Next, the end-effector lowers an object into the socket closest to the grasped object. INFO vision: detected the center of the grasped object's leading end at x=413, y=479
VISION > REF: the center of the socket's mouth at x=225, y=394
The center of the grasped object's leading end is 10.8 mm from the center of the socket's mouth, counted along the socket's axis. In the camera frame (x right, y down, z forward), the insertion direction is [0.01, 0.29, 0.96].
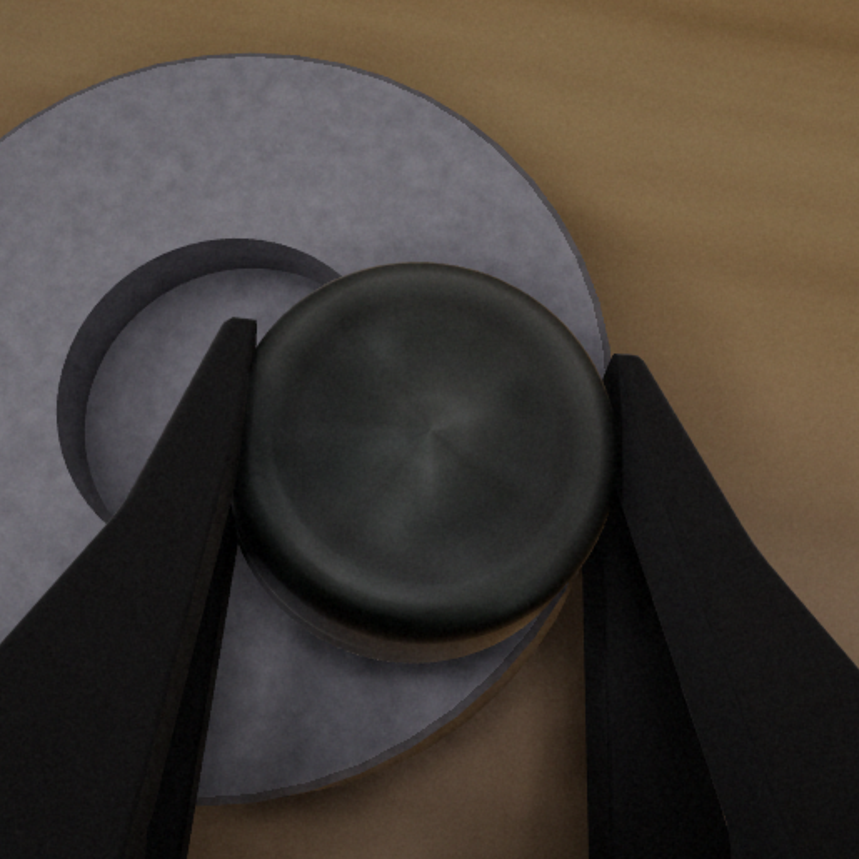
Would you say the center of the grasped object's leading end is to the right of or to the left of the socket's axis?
right
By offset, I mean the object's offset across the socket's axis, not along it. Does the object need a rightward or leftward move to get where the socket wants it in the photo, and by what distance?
Leftward, 24.9 mm
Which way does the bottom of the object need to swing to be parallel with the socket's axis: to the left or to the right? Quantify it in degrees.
right, 10 degrees
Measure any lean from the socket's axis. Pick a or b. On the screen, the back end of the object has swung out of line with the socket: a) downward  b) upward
b
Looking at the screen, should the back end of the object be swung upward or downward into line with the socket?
downward
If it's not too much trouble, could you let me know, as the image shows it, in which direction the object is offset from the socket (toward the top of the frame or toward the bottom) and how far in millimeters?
Toward the bottom of the frame, 13.2 mm
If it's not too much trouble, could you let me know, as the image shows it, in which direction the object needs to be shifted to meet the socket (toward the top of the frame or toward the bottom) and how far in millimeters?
Toward the top of the frame, 13.2 mm
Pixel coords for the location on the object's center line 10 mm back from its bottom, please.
x=422, y=454
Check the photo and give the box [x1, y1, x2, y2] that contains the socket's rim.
[56, 239, 393, 562]
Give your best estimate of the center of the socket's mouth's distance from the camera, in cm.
16.5 cm
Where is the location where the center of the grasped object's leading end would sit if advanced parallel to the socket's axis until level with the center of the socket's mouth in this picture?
x=420, y=497
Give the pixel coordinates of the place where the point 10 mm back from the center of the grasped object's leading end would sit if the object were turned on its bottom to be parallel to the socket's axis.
x=405, y=460
